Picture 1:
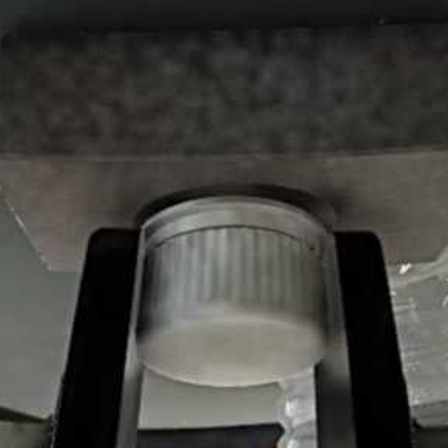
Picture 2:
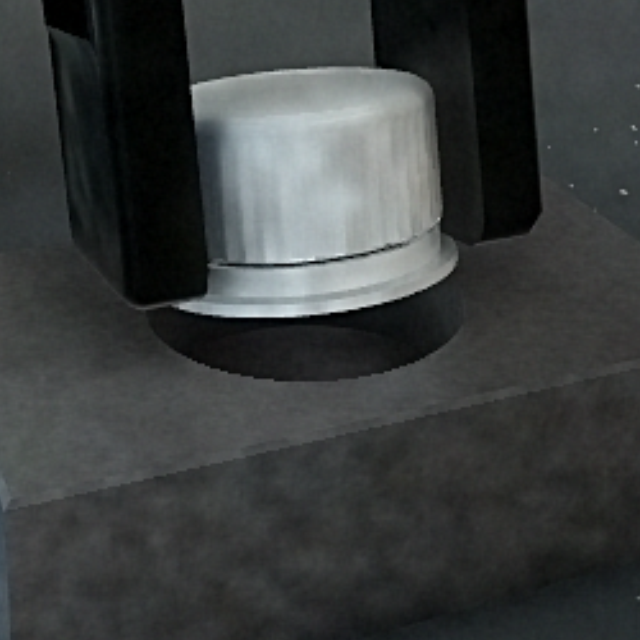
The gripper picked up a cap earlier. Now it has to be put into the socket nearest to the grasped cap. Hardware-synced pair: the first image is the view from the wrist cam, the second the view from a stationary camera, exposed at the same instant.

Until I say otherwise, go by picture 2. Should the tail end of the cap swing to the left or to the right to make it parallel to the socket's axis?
Right
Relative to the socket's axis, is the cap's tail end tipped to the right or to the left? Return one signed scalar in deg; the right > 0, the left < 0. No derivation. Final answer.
-4.9
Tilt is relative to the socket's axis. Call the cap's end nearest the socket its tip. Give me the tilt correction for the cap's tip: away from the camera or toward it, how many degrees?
Away from the camera, 9.4°
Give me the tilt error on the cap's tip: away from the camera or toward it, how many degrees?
Toward the camera, 9.4°
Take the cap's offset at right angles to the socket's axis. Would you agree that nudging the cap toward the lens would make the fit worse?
Yes
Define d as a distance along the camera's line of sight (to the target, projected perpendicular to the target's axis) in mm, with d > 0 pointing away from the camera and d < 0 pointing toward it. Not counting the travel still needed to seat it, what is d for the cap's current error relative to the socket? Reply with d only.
-0.7
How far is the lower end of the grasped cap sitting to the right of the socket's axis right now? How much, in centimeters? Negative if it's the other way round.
-0.03
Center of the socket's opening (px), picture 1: (234, 228)
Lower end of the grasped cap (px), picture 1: (231, 249)
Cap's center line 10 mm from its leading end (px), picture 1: (230, 312)
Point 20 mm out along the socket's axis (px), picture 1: (236, 365)
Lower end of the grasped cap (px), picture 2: (303, 273)
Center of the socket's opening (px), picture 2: (306, 300)
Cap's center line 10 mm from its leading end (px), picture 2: (294, 162)
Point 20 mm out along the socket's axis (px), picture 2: (307, 88)
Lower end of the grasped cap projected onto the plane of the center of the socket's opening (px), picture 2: (303, 304)
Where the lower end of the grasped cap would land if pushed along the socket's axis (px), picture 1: (231, 229)
